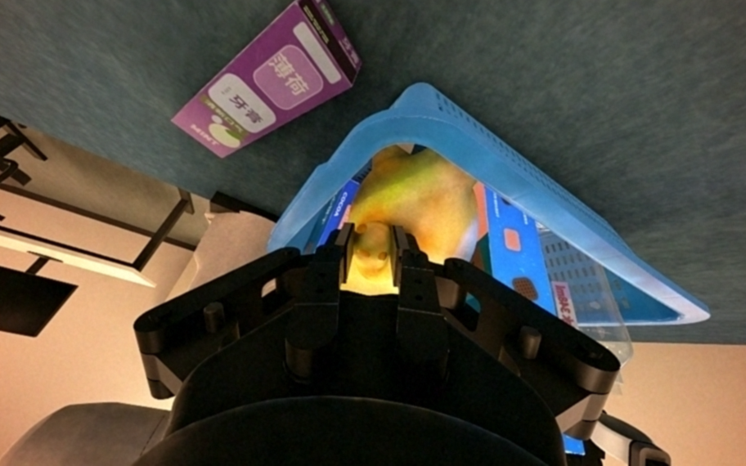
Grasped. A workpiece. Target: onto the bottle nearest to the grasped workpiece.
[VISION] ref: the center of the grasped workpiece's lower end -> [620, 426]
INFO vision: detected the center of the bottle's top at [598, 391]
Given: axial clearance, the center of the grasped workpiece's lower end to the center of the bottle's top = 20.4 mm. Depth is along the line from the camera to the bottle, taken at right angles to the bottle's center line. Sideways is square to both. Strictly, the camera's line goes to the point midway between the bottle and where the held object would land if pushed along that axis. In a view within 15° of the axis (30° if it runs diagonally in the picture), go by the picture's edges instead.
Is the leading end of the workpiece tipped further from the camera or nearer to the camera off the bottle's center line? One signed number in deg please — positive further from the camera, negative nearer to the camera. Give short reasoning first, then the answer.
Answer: If it were straight, the workpiece would be seen about 90° from end-on
It's seen about 108° from end-on
Its rear end leans 108 - 90 = 18° further from the camera, so its leading end points nearer to the camera
Answer: -18

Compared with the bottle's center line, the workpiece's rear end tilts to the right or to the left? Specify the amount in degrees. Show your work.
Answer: Leading end at [620, 426]
10 mm back along its center line: [619, 441]
If it were straight, that would be at [625, 444]
The difference has a component of 5.2 px to the left
At about 1.92 px/mm, that's 5.2 / 1.92 = 2.7 mm
Its rear end leans asin(2.7 / 10) = 16° that way, so its leading end points to the right
Answer: 16 deg left
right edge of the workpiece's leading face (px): [656, 443]
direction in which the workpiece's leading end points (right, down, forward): [0.20, -0.97, 0.15]
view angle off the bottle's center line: 86 deg
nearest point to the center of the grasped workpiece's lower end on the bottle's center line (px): [606, 423]
